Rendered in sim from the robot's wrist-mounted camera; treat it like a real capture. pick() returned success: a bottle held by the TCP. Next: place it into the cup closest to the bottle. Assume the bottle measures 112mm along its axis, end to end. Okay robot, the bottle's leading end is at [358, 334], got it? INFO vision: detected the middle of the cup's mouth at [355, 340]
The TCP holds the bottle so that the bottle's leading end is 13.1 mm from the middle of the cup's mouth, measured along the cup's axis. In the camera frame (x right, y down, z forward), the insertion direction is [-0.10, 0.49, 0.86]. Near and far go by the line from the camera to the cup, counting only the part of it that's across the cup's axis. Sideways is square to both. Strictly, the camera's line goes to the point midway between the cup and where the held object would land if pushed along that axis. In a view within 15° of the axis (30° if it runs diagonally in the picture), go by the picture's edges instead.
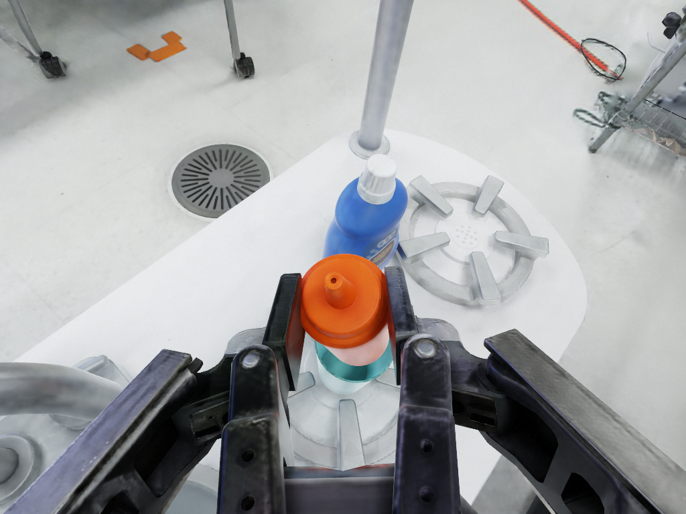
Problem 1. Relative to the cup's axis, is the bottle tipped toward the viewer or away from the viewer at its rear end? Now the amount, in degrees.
toward, 14 deg
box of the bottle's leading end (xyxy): [327, 303, 389, 365]
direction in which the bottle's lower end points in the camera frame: [0.10, 0.33, 0.94]
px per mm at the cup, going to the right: 1.7
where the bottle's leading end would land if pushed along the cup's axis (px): [355, 341]
